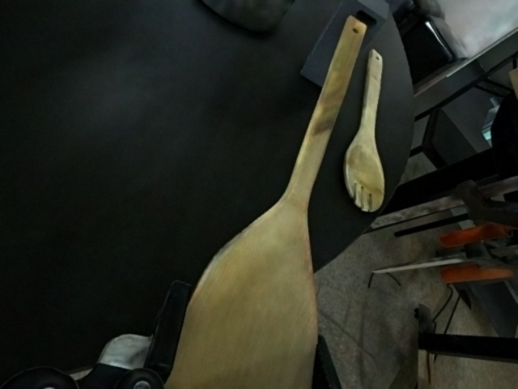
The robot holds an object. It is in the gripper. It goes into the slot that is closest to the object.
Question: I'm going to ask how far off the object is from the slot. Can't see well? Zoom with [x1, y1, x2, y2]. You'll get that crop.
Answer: [320, 0, 420, 100]
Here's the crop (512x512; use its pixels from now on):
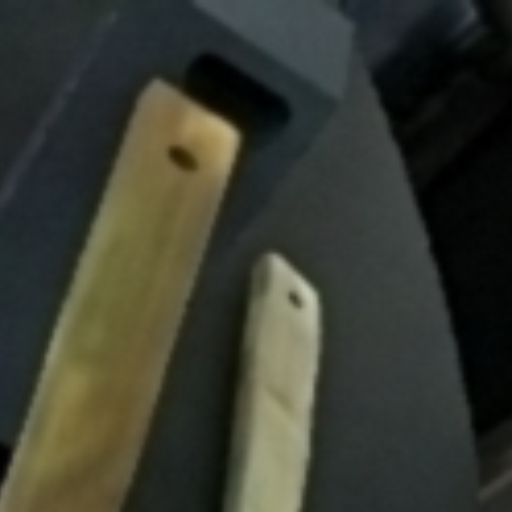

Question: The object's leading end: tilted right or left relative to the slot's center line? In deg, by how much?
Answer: 1 degree right

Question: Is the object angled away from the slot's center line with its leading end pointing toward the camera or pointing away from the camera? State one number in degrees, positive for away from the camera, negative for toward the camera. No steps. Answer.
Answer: -4

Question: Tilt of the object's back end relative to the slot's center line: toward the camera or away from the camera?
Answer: Away
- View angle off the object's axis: 25 degrees
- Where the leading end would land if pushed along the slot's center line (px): (200, 80)
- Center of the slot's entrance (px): (233, 103)
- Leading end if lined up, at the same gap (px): (223, 142)
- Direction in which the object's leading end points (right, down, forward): [0.34, -0.79, 0.50]

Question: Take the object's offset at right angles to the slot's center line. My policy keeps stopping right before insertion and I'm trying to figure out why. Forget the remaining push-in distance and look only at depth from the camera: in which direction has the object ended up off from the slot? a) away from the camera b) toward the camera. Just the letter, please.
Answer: b
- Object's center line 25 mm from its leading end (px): (164, 193)
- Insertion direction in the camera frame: [0.32, -0.77, 0.56]
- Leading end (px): (189, 119)
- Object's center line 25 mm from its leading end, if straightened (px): (170, 183)
